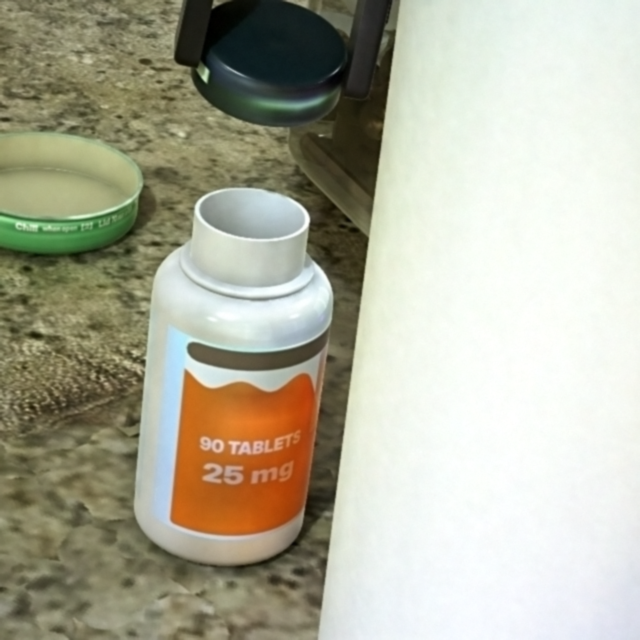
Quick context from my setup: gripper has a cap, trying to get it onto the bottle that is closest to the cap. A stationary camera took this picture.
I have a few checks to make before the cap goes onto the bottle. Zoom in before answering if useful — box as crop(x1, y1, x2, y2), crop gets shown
crop(60, 0, 410, 350)
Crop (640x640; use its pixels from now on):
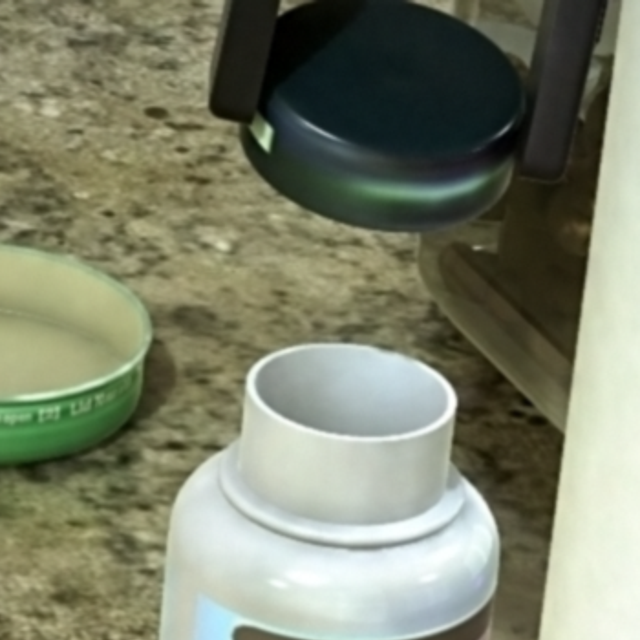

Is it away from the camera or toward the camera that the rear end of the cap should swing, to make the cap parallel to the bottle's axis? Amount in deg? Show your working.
Leading end at [375, 147]
10 mm back along its center line: [386, 91]
If it were straight, that would be at [382, 83]
The difference has a component of 5.9 px toward the camera
At about 2.64 px/mm, that's 5.9 / 2.64 = 2.2 mm
Its rear end leans asin(2.2 / 10) = 13° that way, so its leading end points away from the camera
So: away, 13°

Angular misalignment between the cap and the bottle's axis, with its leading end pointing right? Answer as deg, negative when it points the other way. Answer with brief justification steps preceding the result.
Leading end at [375, 147]
10 mm back along its center line: [386, 91]
If it were straight, that would be at [382, 83]
The difference has a component of 5.4 px right
At about 6.98 px/mm, that's 5.4 / 6.98 = 0.8 mm
Its rear end leans asin(0.8 / 10) = 5° that way, so its leading end points left
So: -5

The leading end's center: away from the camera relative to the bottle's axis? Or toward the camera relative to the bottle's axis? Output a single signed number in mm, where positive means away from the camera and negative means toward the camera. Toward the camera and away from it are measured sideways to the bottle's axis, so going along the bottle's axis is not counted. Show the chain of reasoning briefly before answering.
Leading end at [375, 147], bottle at [351, 390]
Gap along the axis ≈ 38.1 mm
Pushed straight on, it lands at [348, 381]
Its miss has a component of 9.5 px away from the camera
Scale that way ≈ 3.01 px/mm
Offset = 9.5 / 3.01 = 3.2 mm
So: 3.2

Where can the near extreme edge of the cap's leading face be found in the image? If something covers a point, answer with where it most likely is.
[363, 231]

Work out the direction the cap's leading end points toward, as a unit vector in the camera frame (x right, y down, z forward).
[-0.19, 0.72, 0.67]

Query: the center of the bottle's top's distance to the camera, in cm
53.3 cm

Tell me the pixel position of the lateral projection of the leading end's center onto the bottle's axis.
[378, 156]
